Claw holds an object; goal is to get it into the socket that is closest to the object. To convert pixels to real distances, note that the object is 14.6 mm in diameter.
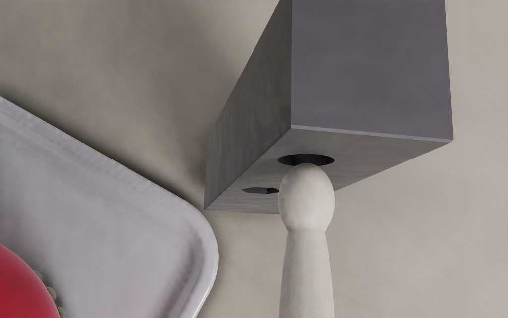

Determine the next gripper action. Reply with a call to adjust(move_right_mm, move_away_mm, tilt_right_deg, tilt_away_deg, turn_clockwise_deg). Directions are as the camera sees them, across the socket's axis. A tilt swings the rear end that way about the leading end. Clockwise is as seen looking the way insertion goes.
adjust(-0.1, 3.0, 0, 0, 0)
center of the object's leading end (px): (306, 163)
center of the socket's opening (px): (305, 160)
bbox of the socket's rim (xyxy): [277, 153, 334, 166]
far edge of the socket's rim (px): (305, 166)
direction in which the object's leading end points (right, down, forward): [0.02, -0.97, 0.23]
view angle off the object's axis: 77 deg
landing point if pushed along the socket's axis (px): (306, 158)
